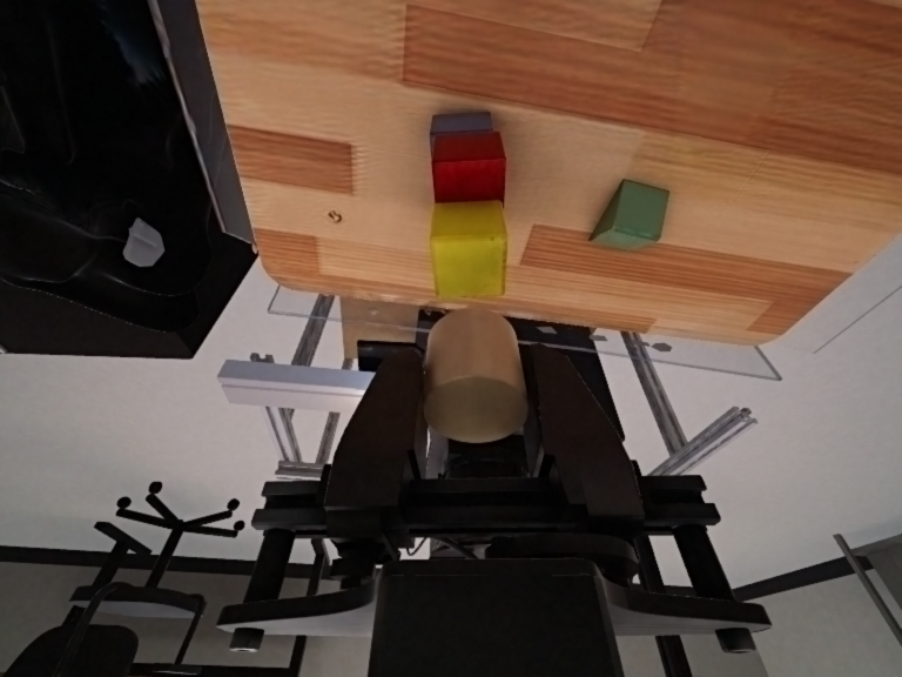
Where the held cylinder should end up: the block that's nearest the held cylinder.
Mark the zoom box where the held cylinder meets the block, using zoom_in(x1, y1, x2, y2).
zoom_in(320, 180, 630, 490)
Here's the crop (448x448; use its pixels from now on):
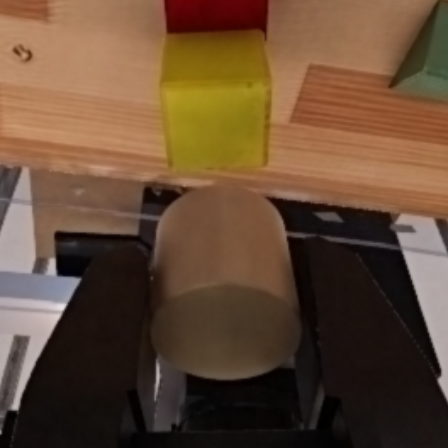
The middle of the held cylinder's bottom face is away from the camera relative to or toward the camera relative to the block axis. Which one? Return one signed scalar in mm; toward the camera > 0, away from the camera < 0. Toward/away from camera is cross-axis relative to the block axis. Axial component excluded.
-3
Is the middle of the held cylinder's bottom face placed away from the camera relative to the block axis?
yes
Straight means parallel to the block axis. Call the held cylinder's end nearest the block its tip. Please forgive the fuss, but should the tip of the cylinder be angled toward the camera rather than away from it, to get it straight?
Yes
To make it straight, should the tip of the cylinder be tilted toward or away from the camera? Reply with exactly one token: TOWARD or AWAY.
TOWARD
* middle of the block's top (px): x=216, y=131
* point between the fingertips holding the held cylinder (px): x=222, y=270
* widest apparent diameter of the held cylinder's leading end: 128 px
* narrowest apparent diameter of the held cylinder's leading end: 96 px
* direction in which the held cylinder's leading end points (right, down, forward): [0.01, -0.65, 0.76]
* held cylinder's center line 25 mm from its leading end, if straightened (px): x=222, y=328
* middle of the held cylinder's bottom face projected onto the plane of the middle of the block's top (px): x=217, y=138
